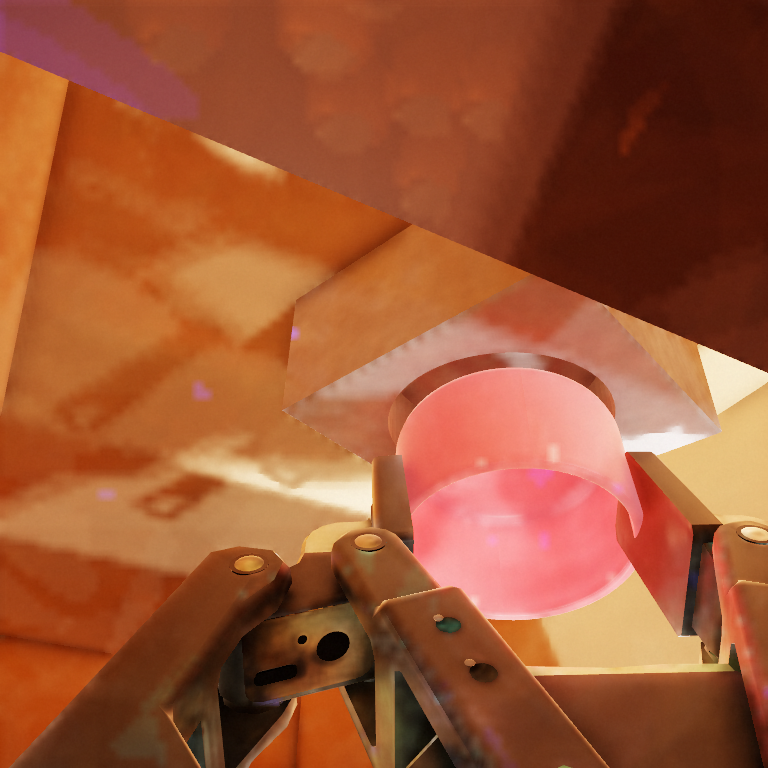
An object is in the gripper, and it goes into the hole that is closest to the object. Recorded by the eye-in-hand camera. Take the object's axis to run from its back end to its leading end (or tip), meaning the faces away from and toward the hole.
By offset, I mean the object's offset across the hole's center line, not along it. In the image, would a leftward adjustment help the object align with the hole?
Yes
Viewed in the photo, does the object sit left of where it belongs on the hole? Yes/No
No
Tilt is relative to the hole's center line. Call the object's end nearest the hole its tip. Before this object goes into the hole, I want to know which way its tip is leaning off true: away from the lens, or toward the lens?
Away from the lens
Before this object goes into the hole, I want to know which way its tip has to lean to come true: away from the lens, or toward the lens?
Toward the lens
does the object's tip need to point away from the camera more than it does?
no
